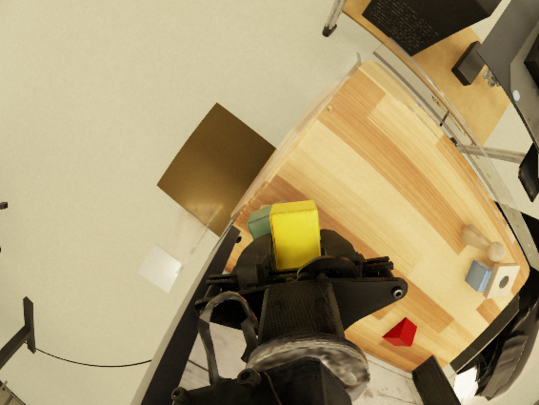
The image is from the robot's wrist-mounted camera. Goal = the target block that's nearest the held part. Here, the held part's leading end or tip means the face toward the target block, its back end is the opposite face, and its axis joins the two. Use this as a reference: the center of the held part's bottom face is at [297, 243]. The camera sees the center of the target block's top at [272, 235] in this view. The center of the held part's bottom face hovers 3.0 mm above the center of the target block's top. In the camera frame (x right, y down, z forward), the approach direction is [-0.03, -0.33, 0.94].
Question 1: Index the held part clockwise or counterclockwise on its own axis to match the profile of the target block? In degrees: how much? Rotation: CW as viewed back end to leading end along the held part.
13 deg counterclockwise
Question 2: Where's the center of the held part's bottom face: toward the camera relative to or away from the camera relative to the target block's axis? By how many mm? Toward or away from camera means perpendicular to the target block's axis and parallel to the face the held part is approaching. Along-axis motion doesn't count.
5.5 mm away
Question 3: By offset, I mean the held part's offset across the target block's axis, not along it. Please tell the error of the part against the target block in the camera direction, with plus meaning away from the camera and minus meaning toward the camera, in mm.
+5.5 mm
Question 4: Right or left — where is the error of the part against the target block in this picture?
Right
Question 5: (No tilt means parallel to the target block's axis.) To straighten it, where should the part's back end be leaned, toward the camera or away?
It should be leaned away from the camera.
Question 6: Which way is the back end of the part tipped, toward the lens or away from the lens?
Toward the lens
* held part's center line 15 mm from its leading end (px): [298, 251]
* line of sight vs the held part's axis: 20 deg
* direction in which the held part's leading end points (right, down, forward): [0.00, -0.28, 0.96]
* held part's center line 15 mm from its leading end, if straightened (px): [299, 252]
